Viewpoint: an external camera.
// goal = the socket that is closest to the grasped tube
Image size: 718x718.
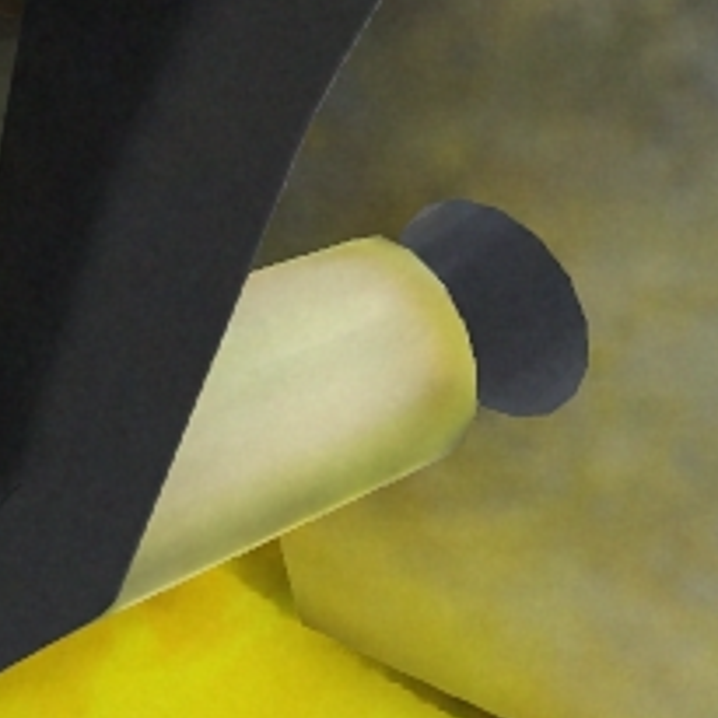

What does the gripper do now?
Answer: Swing the grasped tube's tail end 12 deg down in the image and 4 deg closer to the camera, pivoting on its leading end. Move the grasped tube 1.7 mm down in the image. Then slide it straight in.
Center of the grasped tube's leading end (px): (406, 347)
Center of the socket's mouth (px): (488, 313)
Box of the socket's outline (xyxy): [395, 198, 588, 417]
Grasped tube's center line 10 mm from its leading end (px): (297, 390)
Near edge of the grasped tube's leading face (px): (461, 303)
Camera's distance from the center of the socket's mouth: 10.4 cm
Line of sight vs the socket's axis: 47 deg
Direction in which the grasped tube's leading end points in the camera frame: [0.68, -0.41, 0.61]
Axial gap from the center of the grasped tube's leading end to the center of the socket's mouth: 9.1 mm
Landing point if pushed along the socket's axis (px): (476, 296)
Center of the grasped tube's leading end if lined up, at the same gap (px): (419, 365)
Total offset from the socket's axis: 1.7 mm
